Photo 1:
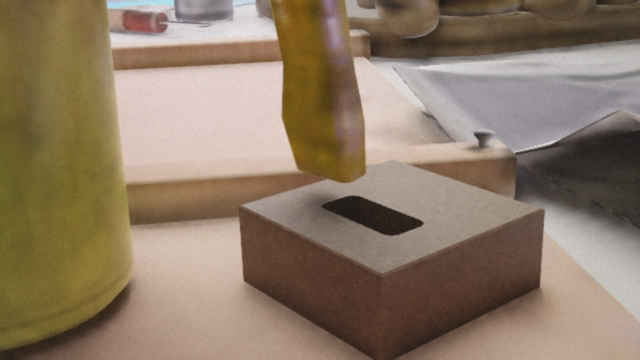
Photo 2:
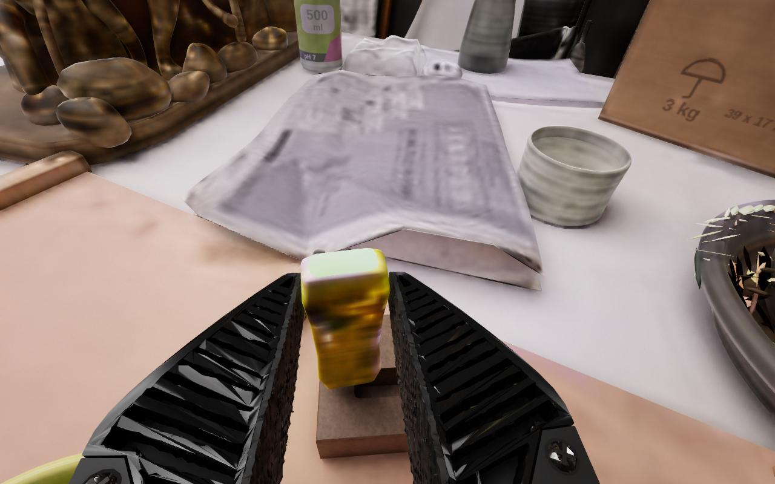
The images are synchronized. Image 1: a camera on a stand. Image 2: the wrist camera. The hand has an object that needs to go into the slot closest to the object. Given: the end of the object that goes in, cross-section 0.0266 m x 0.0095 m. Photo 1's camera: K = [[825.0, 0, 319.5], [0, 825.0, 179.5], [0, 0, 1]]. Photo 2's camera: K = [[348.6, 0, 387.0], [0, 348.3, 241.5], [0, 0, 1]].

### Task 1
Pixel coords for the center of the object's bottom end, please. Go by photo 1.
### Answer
[331, 173]

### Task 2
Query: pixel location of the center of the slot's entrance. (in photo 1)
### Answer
[371, 214]

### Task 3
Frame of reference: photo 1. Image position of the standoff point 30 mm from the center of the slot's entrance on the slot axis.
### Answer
[370, 111]

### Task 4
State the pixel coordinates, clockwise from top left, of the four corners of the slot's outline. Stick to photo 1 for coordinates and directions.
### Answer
[317, 205], [353, 193], [428, 223], [391, 237]

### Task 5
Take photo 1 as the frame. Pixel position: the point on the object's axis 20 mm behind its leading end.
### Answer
[320, 111]

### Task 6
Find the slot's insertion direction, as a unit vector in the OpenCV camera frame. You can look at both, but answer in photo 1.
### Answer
[0.03, 0.94, 0.34]

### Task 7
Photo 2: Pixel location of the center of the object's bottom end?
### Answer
[350, 376]

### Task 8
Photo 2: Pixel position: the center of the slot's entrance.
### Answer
[386, 381]

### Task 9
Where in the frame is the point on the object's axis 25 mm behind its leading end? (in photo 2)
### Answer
[349, 359]

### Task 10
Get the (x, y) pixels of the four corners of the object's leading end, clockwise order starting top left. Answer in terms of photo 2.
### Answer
[324, 371], [372, 363], [375, 382], [326, 391]

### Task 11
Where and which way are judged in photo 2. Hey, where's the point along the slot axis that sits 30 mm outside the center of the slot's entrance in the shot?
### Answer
[389, 349]

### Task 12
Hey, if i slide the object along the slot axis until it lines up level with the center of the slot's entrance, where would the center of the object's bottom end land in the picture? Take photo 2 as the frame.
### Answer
[350, 384]

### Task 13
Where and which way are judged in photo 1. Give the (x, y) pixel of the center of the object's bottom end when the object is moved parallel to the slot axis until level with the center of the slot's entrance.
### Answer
[332, 198]

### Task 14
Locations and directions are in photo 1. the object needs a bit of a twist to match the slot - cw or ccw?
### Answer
cw

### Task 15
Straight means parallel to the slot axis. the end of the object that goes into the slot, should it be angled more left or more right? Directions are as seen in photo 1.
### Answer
left

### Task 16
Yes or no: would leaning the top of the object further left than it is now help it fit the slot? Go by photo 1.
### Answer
no

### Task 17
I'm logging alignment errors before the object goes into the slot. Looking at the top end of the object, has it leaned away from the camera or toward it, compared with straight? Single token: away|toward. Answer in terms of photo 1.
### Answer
toward

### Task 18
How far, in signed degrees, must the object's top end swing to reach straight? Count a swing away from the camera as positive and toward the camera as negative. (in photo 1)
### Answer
+7°

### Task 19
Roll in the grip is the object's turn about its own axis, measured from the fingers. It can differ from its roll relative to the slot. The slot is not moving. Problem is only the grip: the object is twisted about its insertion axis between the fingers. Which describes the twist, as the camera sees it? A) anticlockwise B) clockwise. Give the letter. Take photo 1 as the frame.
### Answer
A

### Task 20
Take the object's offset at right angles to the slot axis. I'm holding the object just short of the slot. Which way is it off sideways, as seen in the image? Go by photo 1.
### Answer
Left.

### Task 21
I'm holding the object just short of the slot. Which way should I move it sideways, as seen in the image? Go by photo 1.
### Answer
Right.

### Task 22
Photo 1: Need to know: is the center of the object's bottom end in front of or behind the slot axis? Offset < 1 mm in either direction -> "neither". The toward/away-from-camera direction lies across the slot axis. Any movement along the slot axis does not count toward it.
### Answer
behind

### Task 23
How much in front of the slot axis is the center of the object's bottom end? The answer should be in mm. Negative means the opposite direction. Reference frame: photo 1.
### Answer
-13

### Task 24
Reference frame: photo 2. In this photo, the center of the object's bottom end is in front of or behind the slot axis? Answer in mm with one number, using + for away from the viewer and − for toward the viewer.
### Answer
-1
